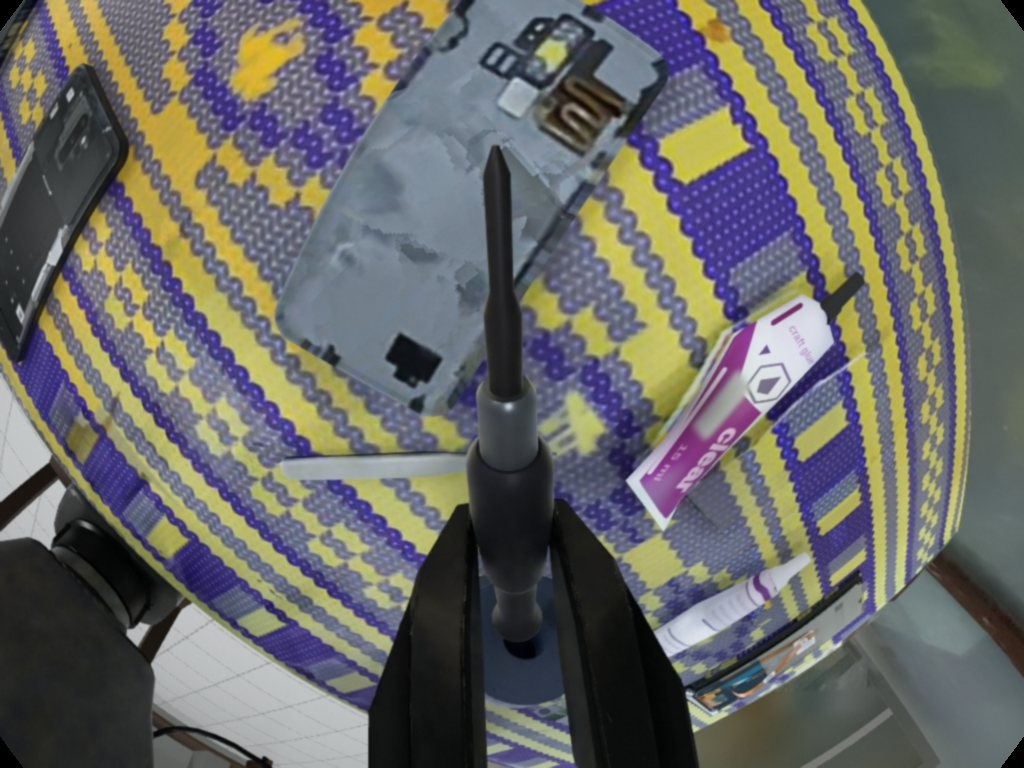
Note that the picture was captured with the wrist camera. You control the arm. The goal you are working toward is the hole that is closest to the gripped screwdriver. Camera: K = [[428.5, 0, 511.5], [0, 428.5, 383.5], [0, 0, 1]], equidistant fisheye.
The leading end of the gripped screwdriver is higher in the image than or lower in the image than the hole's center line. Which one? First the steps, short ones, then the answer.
Leading end at [517, 619], hole at [525, 638]
Gap along the axis ≈ 21.2 mm
Pushed straight in, it lands at [511, 632]
Its miss has a component of 5.3 px up in the image
Scale that way ≈ 2.58 px/mm
Offset = 5.3 / 2.58 = 2.1 mm
Answer: higher
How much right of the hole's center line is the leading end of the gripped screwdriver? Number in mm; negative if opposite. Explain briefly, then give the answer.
Leading end at [517, 619], hole at [525, 638]
Gap along the axis ≈ 21.2 mm
Pushed straight in, it lands at [511, 632]
Its miss has a component of 14.6 px left
Scale that way ≈ 2.77 px/mm
Offset = 14.6 / 2.77 = 5.3 mm
Answer: -5.3
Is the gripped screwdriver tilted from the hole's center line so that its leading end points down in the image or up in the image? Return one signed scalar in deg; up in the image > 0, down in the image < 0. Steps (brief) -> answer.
Leading end at [517, 619]
50 mm back along its center line: [514, 562]
If it were straight, that would be at [541, 566]
The difference has a component of 4.2 px up in the image
At about 4.22 px/mm, that's 4.2 / 4.22 = 1.0 mm
Its back end leans asin(1.0 / 50) = 1° that way, so its leading end points down in the image
Answer: -1
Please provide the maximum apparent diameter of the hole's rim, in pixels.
46
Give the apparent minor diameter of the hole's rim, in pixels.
42
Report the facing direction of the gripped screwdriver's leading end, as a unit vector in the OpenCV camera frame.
[0.02, 0.72, 0.69]
